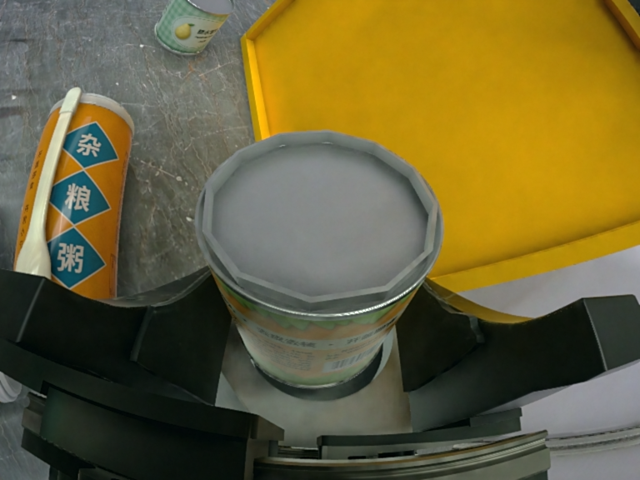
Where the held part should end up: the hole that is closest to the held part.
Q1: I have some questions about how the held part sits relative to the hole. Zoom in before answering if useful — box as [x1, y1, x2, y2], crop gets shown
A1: [190, 180, 490, 480]
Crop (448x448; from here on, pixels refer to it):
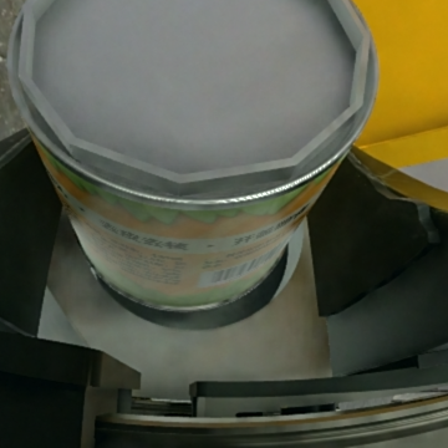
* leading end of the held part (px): [182, 202]
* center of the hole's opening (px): [193, 218]
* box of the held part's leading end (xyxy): [72, 111, 291, 312]
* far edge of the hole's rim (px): [201, 126]
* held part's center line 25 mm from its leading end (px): [185, 167]
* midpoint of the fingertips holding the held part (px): [187, 115]
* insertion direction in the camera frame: [-0.05, 0.62, 0.78]
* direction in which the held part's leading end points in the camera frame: [-0.05, 0.62, 0.78]
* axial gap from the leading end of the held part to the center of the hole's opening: 2.8 mm
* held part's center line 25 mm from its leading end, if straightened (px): [185, 167]
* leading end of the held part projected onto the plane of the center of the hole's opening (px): [182, 205]
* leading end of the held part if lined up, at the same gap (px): [193, 215]

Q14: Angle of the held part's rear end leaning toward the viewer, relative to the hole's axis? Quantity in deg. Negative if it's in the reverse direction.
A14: 0.1

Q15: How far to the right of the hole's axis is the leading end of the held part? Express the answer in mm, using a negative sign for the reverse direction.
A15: -4.1

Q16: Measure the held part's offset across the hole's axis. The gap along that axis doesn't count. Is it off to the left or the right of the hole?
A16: left

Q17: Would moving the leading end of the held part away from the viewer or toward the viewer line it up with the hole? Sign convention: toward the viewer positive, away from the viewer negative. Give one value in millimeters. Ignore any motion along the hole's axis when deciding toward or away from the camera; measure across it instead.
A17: 4.7
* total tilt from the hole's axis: 0.1°
